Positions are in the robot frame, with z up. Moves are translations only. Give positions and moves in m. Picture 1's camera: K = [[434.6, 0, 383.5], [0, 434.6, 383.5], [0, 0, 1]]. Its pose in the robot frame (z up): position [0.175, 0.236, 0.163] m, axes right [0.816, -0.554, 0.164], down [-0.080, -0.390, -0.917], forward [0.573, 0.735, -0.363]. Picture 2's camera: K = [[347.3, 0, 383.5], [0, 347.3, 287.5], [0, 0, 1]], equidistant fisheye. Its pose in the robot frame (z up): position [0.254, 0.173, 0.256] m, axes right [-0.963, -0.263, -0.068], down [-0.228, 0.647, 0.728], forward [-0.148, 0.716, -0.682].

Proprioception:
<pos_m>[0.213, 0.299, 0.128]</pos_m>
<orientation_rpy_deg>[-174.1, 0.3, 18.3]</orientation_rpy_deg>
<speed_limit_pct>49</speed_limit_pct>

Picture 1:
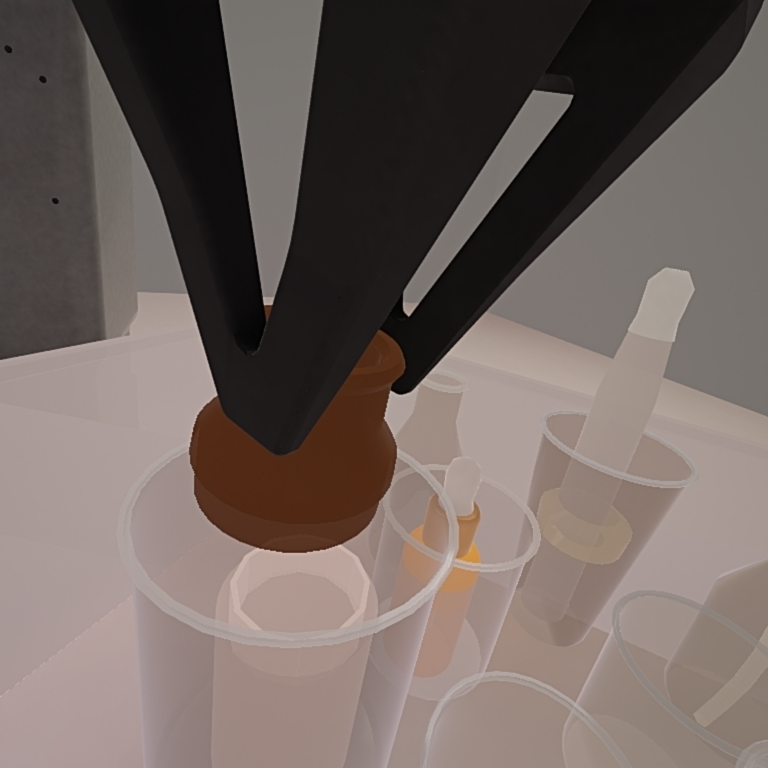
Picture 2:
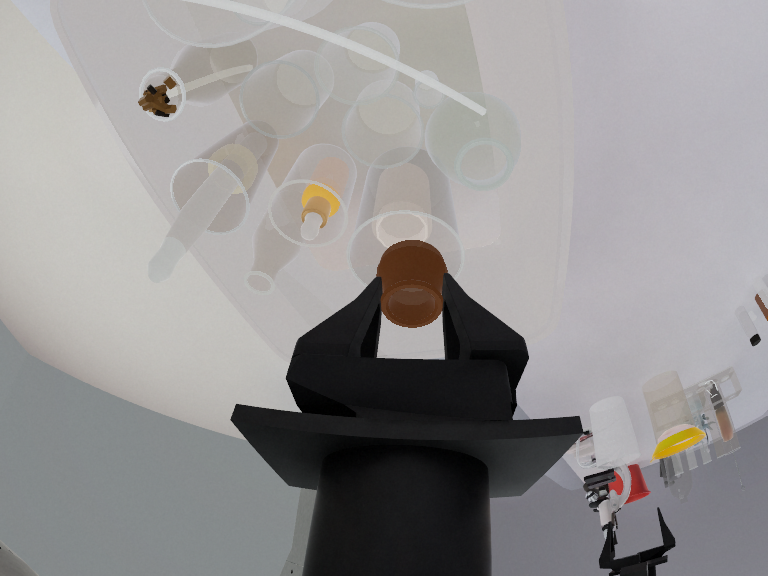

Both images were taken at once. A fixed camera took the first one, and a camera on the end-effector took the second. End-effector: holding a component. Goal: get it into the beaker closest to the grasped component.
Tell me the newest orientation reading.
[-174.1, 0.3, 18.3]
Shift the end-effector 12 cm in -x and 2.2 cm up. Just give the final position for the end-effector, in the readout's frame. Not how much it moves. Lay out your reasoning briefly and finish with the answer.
Now at [0.213, 0.299, 0.128]
Move by [-0.120, 0.000, 0.022]
x: 0.213 - 0.120 = 0.093
y: 0.299 + 0.000 = 0.299
z: 0.128 + 0.022 = 0.150
Answer: [0.093, 0.299, 0.150]
